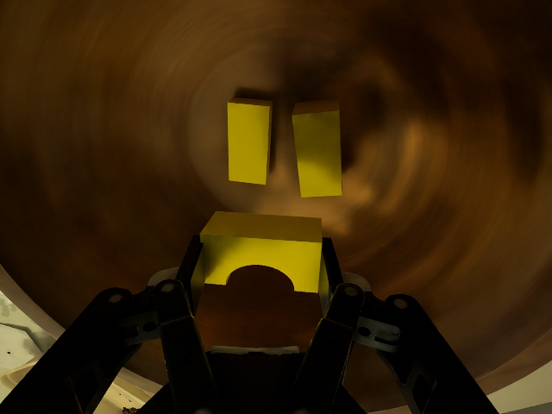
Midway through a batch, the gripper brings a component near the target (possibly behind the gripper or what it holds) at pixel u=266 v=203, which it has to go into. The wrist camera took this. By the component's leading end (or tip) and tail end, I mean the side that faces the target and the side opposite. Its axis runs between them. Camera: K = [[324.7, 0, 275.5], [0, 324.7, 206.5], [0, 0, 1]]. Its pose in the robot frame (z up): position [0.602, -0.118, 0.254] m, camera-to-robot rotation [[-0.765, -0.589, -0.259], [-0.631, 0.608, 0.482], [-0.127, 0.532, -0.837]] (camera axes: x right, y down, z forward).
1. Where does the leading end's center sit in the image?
(267, 237)

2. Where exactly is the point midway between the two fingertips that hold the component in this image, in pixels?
(262, 246)

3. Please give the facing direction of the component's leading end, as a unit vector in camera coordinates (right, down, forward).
[0.11, -0.38, 0.92]

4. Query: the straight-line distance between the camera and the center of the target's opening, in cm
18.2 cm

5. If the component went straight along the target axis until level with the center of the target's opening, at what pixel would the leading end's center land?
(268, 233)

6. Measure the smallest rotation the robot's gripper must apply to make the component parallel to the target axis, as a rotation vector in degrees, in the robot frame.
[-8, -6, 0]

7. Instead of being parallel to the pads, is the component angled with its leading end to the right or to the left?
right

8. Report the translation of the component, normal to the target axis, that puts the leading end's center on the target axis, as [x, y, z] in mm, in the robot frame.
[13.8, -15.4, 0.0]

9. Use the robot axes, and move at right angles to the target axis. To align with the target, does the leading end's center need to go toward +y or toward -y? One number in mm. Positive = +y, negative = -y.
-15.4

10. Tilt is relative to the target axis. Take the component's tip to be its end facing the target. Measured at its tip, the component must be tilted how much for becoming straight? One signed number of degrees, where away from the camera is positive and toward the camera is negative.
-9.8°

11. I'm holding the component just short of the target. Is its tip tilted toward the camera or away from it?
Away from the camera.

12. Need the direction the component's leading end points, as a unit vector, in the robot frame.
[-0.10, 0.14, -0.99]

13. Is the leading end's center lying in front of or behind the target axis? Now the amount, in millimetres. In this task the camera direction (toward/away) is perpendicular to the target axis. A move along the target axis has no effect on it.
behind, 20.0 mm

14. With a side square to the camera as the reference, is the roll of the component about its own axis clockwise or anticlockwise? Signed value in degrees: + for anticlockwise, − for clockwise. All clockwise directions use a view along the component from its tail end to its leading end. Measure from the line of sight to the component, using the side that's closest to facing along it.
13.8
